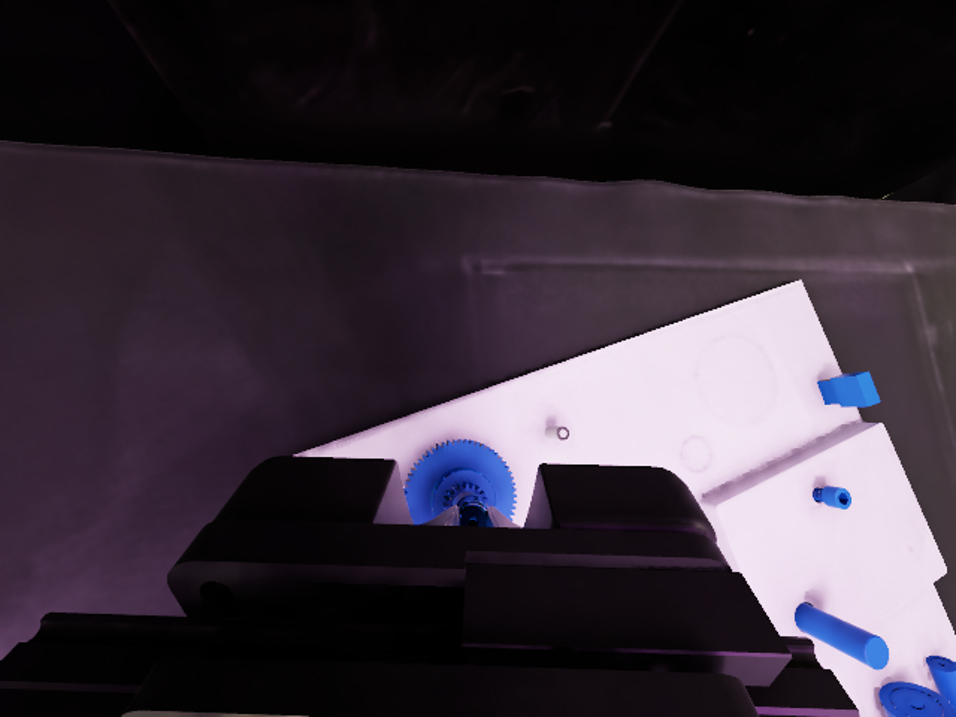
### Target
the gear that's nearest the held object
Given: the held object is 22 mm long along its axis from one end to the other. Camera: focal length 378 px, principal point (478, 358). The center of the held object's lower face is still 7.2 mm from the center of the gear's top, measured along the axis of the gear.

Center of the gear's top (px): (470, 512)
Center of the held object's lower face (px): (473, 518)
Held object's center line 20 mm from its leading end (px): (472, 523)
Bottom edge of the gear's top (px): (470, 530)
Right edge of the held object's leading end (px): (490, 517)
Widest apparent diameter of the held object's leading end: 36 px
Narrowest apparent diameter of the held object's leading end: 33 px
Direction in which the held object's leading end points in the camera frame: [0.01, 0.29, 0.96]
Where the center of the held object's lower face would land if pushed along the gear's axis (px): (470, 514)
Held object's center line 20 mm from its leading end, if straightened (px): (483, 531)
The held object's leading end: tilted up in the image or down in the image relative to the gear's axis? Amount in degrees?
Down, 7.6°
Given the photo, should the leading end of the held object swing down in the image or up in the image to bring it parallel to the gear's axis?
Up
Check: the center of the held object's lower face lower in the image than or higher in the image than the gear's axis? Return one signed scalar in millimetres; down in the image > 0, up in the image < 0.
0
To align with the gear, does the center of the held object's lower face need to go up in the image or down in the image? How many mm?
0 mm
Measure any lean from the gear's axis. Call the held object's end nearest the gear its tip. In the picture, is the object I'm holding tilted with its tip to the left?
No
